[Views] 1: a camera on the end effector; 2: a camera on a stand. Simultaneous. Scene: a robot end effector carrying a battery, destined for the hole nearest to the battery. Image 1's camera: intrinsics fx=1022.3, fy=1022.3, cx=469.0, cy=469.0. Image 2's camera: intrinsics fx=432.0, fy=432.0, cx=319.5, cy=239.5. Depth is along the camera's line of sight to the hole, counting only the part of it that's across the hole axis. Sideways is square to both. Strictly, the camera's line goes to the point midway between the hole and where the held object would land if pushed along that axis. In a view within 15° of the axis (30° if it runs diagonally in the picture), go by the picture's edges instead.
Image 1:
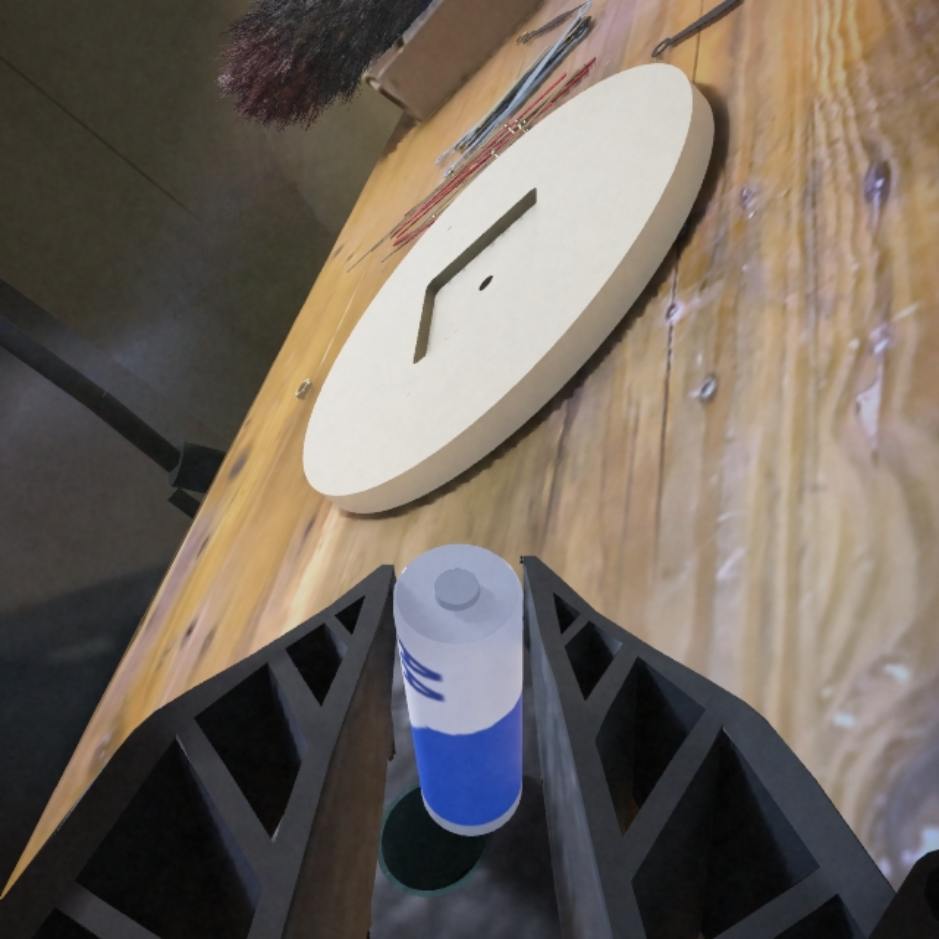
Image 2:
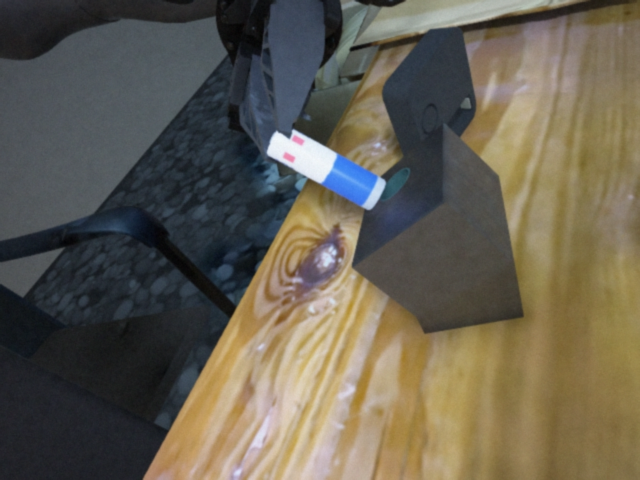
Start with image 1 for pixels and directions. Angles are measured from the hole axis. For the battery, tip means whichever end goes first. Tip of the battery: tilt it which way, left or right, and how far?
14° to the right
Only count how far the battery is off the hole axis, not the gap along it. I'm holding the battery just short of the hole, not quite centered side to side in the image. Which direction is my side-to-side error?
Rightward.
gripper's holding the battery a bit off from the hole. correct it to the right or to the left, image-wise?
to the left
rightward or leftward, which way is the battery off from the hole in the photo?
rightward
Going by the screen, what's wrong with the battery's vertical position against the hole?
It's high
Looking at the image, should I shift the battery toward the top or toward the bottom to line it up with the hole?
Shift it toward the bottom of the image.
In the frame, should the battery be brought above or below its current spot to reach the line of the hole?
Below
